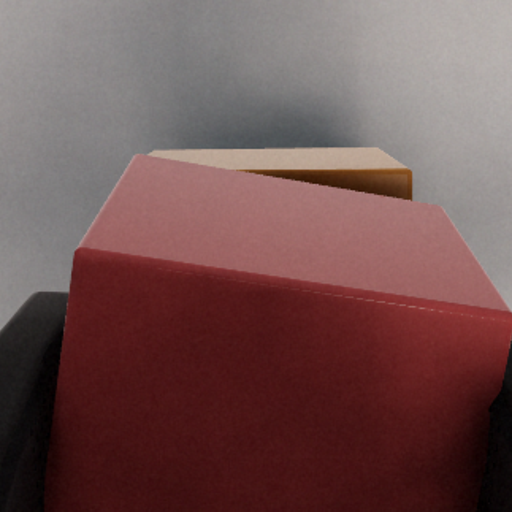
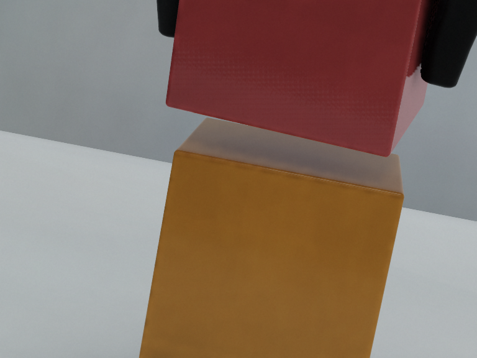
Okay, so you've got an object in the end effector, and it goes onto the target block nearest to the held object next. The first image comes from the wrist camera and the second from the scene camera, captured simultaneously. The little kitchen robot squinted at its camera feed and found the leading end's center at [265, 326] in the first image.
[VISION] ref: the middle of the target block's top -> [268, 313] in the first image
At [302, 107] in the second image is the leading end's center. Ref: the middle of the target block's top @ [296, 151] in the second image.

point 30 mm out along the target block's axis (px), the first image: [271, 377]
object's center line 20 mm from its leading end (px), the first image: [265, 391]
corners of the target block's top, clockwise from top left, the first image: [119, 169], [415, 167], [414, 456], [123, 458]
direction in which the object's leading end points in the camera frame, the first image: [0.01, -0.18, 0.98]
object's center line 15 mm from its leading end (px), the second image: [315, 28]
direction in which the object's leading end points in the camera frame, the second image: [-0.15, 0.93, 0.33]
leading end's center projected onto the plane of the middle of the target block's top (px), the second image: [293, 151]
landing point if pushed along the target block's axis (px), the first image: [265, 311]

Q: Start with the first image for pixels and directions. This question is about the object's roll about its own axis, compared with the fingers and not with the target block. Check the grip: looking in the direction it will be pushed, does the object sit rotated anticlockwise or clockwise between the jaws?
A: It sits rotated clockwise between the jaws.

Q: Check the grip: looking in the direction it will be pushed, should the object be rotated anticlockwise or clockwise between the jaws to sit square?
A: It should be rotated anticlockwise between the jaws.

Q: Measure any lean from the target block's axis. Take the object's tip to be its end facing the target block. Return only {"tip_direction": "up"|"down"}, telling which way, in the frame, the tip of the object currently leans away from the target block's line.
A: {"tip_direction": "up"}

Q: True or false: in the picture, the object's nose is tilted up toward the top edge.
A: True

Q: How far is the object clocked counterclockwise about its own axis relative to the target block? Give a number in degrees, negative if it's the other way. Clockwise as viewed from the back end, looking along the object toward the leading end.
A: -9

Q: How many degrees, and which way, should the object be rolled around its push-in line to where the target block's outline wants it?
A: 9° counterclockwise.

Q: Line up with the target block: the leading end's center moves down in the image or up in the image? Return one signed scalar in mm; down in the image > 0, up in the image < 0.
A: 0.4

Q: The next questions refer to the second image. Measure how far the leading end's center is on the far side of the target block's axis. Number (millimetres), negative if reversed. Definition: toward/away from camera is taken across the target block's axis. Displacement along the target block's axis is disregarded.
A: 0.4

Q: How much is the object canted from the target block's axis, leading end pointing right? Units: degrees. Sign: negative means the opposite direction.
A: 1
